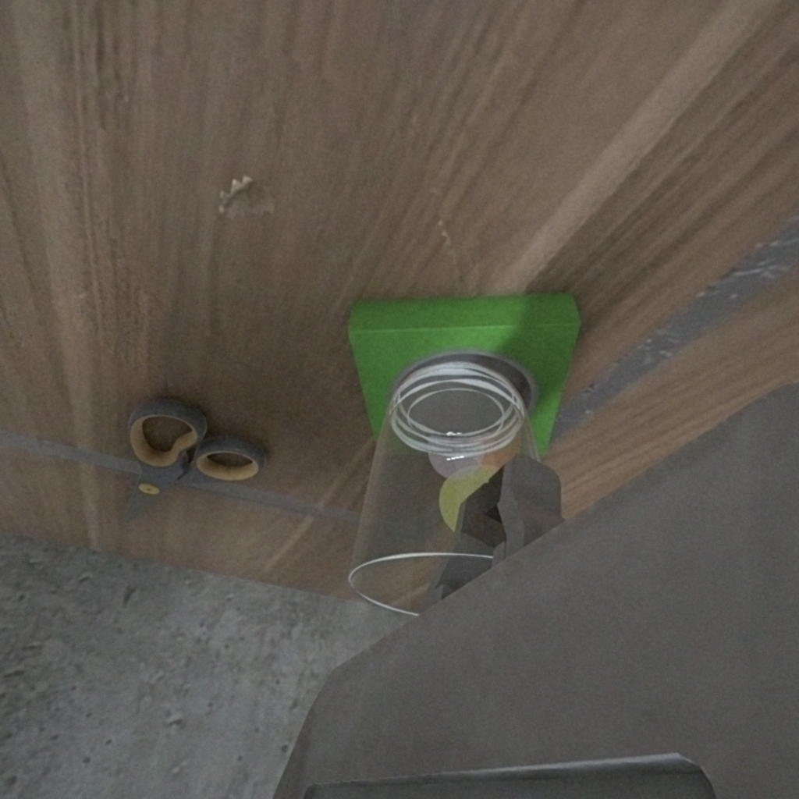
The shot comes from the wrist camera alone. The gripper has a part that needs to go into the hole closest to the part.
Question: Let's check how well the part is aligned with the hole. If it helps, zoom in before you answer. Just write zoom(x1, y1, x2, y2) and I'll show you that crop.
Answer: zoom(280, 280, 590, 590)
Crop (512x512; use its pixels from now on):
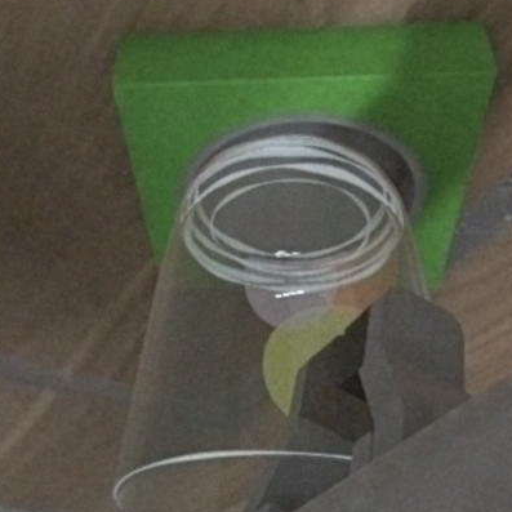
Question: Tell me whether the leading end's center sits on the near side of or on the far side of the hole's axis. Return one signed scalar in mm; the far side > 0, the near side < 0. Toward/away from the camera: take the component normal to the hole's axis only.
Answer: -3.6
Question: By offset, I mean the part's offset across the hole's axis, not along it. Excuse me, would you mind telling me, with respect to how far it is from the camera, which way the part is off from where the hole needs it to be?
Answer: Too near the camera
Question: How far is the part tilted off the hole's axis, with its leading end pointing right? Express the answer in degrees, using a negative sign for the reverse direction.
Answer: +1
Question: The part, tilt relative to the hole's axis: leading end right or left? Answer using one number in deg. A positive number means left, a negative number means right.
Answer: -1
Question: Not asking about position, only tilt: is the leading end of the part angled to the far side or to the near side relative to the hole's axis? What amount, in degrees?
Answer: 0°
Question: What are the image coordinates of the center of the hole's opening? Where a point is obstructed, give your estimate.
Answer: (301, 200)
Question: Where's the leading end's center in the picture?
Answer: (289, 197)
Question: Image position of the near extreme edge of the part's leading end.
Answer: (287, 130)
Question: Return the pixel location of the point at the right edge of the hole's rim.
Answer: (415, 196)
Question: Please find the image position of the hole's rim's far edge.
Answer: (302, 263)
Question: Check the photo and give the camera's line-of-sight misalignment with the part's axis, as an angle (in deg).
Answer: 51°
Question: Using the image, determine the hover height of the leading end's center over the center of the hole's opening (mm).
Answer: 1.7 mm
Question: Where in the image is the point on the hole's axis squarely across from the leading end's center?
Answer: (301, 204)
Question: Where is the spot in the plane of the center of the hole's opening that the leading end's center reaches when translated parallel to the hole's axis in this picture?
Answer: (289, 192)
